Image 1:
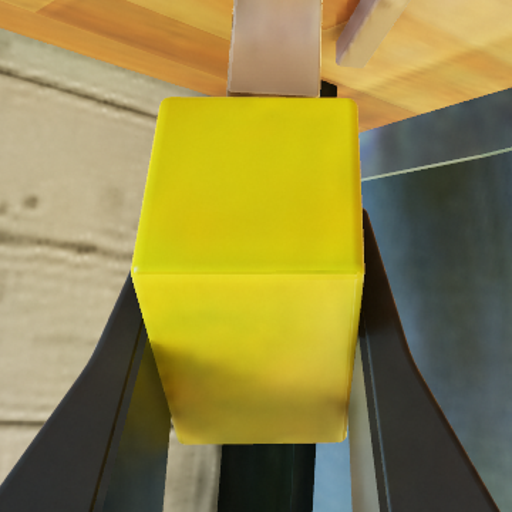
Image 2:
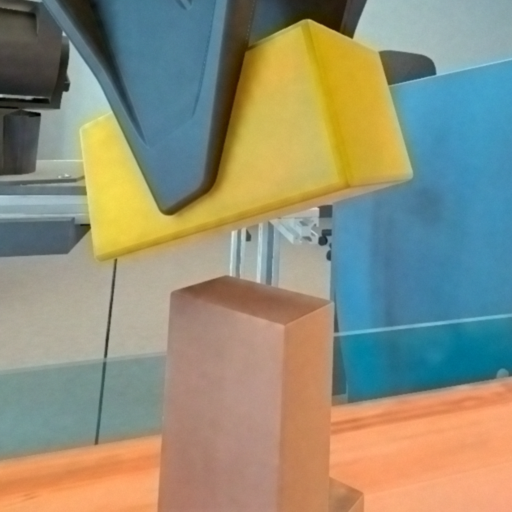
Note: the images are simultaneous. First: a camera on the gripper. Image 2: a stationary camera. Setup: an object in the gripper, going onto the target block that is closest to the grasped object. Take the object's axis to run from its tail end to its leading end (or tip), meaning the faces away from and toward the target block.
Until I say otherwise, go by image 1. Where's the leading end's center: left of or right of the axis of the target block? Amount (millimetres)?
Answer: 0.3 mm left
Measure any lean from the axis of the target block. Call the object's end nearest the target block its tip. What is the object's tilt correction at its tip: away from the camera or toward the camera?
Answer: The tip needs 19° toward the camera.
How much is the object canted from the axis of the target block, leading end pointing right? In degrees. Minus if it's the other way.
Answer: 0
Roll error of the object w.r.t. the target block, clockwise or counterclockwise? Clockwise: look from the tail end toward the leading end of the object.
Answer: counterclockwise
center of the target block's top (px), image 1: (270, 124)
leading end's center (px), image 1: (265, 205)
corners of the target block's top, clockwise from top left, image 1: (226, 92), (321, 97), (307, 151), (228, 148)
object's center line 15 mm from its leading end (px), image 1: (260, 288)
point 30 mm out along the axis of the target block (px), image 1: (261, 302)
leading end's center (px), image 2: (255, 221)
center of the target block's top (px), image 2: (252, 295)
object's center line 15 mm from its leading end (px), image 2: (241, 148)
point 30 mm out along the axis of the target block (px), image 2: (259, 141)
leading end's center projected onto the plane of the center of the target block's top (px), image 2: (252, 295)
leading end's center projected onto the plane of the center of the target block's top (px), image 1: (269, 125)
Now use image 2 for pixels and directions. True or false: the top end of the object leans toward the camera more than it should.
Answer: False
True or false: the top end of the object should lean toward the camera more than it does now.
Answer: True
